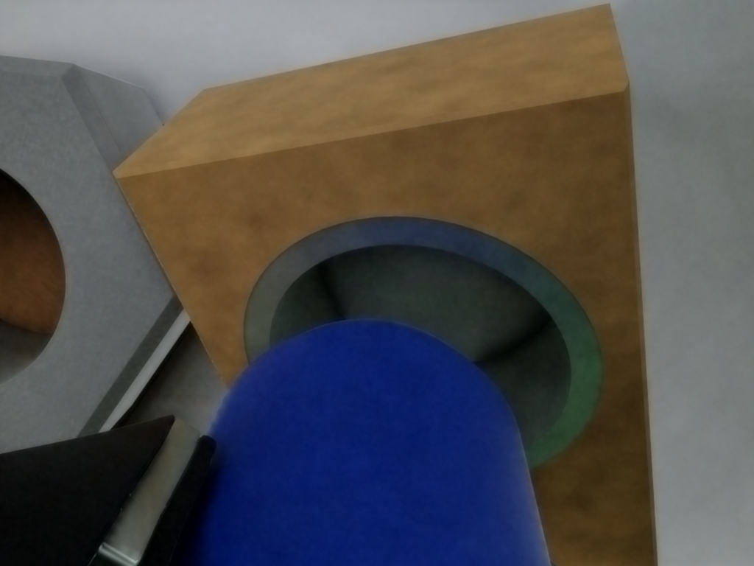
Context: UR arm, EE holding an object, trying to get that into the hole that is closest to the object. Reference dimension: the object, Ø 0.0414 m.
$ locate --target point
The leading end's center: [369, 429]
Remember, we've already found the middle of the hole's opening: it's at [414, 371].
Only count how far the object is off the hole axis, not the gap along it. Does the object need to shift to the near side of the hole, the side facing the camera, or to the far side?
near
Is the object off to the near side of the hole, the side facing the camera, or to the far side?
far
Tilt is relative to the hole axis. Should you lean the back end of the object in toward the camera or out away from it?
away
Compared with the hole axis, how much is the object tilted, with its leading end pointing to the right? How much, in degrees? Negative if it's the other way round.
-6
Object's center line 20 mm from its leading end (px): [358, 529]
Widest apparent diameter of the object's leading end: 254 px
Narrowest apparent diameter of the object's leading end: 212 px
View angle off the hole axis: 45°
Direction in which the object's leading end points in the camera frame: [0.06, -0.39, 0.92]
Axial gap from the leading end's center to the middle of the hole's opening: 8 mm
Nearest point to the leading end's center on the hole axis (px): [404, 412]
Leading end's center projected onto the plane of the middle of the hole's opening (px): [381, 388]
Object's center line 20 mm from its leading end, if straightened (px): [334, 554]
